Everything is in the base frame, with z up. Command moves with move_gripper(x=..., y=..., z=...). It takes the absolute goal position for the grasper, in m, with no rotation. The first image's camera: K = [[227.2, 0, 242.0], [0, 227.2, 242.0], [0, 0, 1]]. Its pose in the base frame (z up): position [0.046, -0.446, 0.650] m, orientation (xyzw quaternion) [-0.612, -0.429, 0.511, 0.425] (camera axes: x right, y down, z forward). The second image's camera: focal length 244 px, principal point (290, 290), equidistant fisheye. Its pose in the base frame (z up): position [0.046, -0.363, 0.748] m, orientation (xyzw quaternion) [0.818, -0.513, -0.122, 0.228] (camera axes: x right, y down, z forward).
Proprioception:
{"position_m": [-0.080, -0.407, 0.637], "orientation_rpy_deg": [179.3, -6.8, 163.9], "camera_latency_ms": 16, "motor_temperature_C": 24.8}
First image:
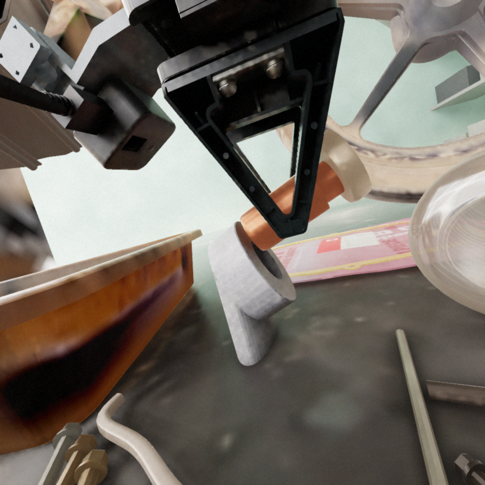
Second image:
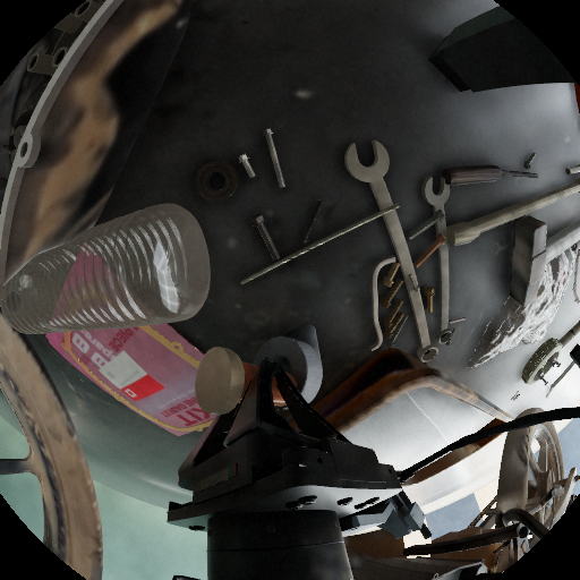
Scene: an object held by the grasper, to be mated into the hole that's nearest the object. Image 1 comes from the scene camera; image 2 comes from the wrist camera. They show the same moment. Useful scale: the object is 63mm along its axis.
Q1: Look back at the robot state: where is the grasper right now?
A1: [-0.080, -0.407, 0.637]
